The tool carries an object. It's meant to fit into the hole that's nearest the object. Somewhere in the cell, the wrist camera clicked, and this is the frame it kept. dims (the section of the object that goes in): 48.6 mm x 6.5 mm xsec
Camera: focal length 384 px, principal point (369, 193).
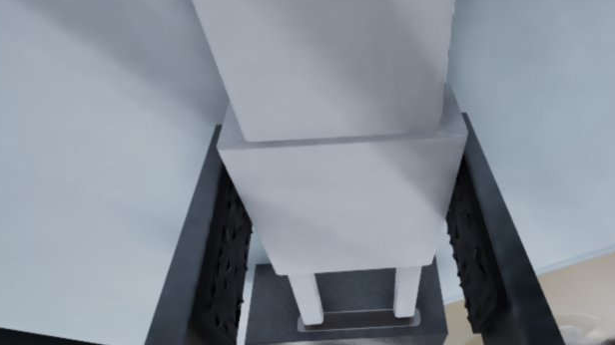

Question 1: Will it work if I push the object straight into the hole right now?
Not yet. Swing the object's back end 4.6° nearer to the camera, pivoting on its leading end. Then slide it straight in.
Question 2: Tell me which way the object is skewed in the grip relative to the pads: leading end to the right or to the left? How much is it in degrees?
1.1° right
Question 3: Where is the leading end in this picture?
(358, 314)
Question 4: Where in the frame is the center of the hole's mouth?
(359, 319)
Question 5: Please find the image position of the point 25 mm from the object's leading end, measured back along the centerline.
(355, 287)
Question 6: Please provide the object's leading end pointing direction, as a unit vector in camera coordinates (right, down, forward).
[0.03, 0.66, 0.75]
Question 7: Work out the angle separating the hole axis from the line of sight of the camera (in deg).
18.4
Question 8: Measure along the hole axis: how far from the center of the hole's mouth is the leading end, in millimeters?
8 mm
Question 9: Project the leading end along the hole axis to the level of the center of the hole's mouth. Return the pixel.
(359, 320)
